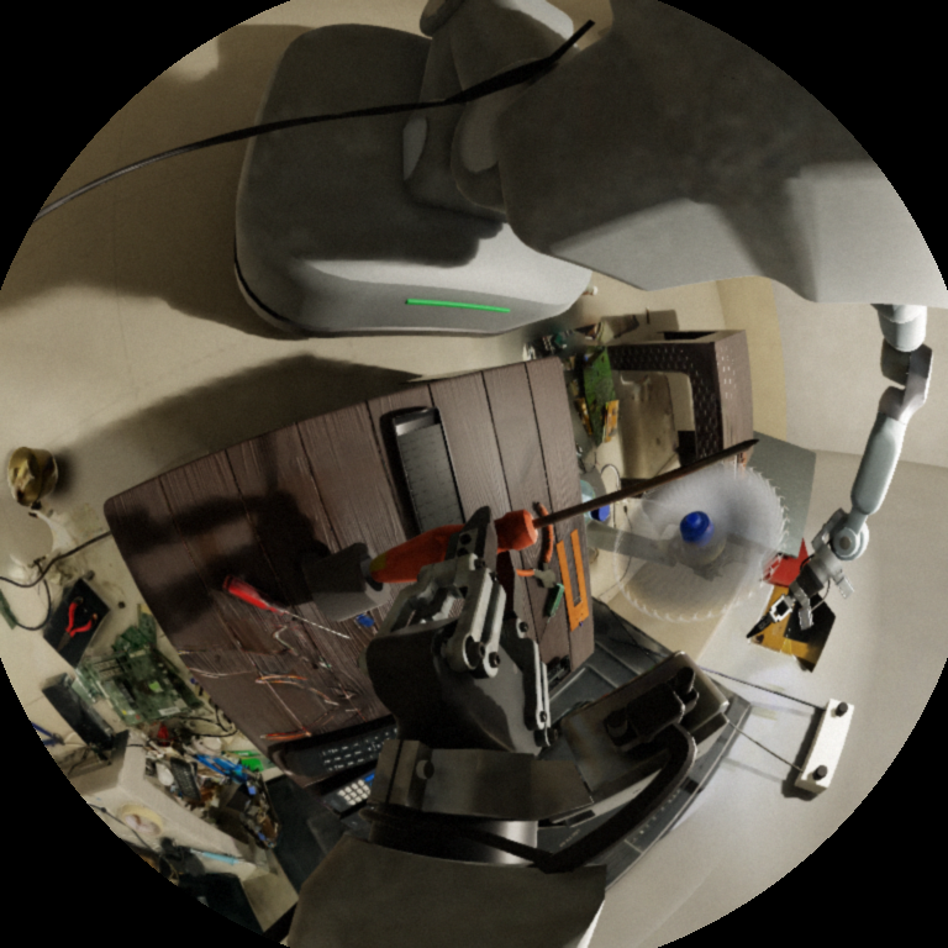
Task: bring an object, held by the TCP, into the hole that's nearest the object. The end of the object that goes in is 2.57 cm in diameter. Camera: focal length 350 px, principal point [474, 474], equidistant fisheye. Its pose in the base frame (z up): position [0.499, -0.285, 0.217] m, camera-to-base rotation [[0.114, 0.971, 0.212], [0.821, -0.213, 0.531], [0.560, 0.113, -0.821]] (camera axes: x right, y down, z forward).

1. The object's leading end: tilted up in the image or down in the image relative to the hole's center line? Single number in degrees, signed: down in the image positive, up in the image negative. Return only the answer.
-7.2
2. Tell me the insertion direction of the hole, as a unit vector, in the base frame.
[0.34, -0.80, -0.50]
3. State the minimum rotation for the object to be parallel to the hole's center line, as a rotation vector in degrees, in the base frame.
[-13, -5, 0]
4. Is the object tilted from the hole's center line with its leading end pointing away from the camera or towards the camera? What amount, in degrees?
12.0 degrees away
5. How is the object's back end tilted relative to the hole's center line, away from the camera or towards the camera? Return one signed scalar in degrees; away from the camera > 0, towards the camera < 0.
-12.0
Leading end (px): [374, 571]
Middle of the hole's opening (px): [372, 572]
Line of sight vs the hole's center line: 64.8 degrees
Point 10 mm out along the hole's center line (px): [384, 567]
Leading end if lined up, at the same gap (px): [375, 571]
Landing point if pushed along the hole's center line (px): [370, 572]
